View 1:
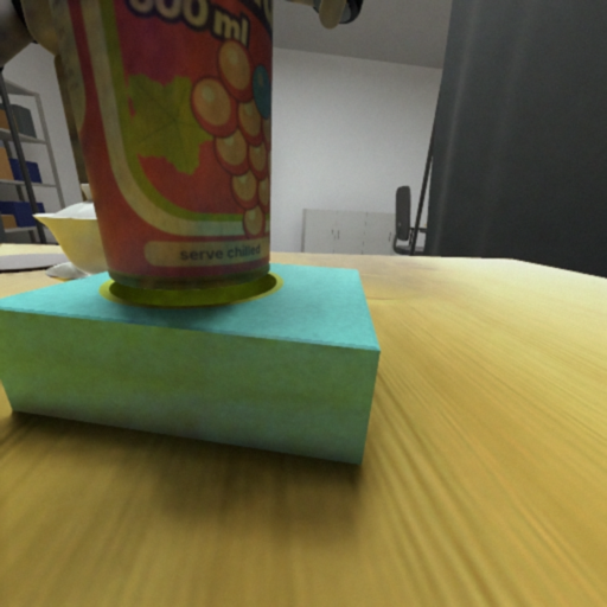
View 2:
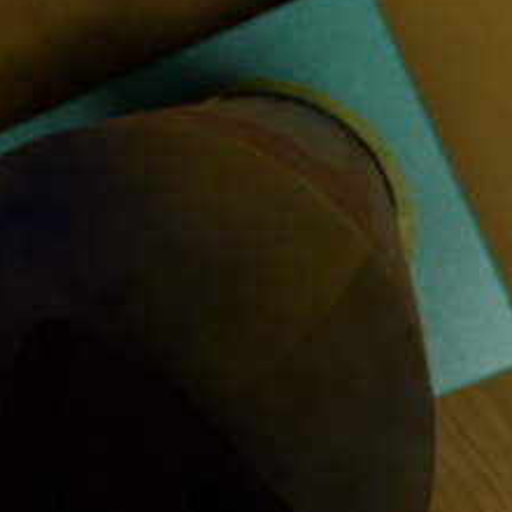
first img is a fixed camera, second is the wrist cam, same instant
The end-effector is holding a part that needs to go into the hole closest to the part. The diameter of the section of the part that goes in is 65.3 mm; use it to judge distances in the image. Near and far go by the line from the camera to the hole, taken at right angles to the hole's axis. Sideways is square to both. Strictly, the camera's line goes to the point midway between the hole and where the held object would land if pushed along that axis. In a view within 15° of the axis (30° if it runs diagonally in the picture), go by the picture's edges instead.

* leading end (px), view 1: (197, 269)
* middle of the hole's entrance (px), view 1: (201, 279)
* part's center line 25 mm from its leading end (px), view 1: (191, 210)
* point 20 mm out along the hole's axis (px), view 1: (197, 235)
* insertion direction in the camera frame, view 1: [-0.05, 0.94, 0.33]
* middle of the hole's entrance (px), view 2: (257, 231)
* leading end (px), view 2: (258, 230)
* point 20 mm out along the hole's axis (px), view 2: (248, 246)
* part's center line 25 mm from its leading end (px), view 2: (246, 248)
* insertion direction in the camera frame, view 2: [0.17, 0.01, 0.98]
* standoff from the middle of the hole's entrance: 5 mm
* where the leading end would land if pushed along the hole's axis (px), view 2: (260, 227)
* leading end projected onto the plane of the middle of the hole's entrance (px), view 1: (198, 280)

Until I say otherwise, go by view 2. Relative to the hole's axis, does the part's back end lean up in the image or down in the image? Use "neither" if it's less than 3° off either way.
neither

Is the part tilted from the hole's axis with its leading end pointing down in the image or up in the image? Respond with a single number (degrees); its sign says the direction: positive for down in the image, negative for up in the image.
+1

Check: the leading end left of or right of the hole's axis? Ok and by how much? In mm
1 mm right

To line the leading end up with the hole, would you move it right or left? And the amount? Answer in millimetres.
1 mm left

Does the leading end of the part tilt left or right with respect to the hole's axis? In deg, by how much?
0°
